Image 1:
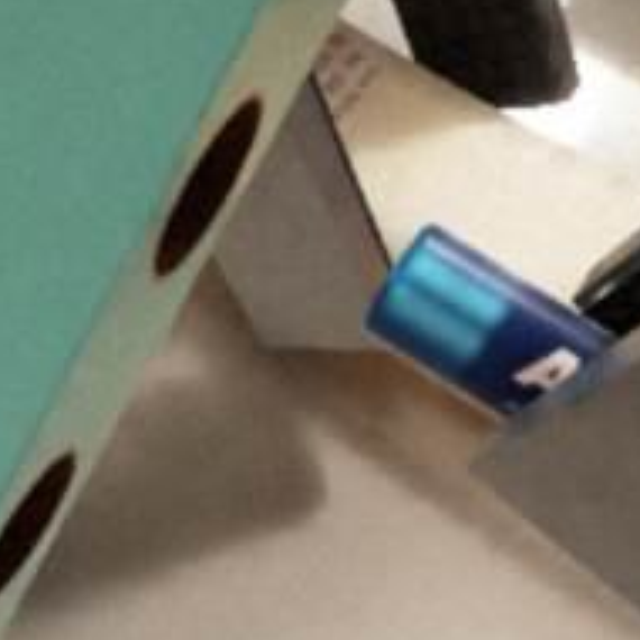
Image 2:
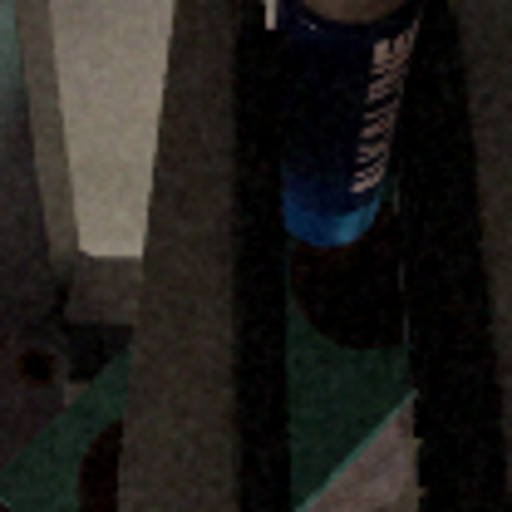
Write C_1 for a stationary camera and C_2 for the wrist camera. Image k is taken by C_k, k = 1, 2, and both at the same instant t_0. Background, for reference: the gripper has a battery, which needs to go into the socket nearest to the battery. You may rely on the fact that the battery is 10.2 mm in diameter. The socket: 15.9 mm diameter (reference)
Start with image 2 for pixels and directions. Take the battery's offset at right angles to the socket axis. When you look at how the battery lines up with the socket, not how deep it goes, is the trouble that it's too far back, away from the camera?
Yes
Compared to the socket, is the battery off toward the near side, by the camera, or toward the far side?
Toward the far side, 2.4 mm.
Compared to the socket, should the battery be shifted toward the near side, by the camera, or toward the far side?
Toward the near side, 2.4 mm.
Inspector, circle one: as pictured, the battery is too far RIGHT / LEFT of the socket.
Left
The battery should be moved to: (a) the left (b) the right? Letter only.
b
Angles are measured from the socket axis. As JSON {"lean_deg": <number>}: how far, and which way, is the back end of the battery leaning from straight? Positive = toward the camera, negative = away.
{"lean_deg": -2.6}
